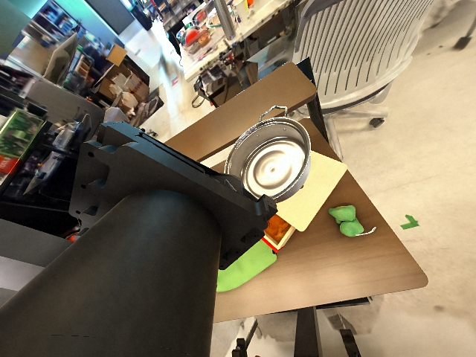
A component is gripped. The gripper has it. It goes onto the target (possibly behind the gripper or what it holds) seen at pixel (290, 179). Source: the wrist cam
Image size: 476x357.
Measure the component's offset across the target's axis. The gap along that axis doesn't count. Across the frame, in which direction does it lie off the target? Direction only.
left
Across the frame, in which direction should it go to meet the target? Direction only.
right
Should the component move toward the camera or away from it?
away
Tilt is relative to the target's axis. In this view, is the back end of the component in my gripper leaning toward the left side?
Yes
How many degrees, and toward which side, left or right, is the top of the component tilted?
12 degrees, left
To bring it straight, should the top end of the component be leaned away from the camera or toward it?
Lean it 9 degrees toward the camera.
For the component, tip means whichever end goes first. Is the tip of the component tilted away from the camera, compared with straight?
No
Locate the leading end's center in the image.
(271, 169)
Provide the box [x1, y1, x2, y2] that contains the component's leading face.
[243, 138, 309, 203]
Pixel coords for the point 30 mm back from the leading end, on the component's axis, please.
(259, 157)
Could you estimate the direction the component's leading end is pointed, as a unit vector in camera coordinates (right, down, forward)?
[0.61, 0.37, 0.71]
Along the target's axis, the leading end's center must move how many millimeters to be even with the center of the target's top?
Unclear at this size: probably 122 to 155 mm. A closer look would help.
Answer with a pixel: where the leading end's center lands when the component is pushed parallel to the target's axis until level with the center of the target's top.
(285, 194)
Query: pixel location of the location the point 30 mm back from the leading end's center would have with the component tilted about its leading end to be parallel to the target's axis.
(265, 158)
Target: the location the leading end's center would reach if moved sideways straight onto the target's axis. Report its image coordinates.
(280, 144)
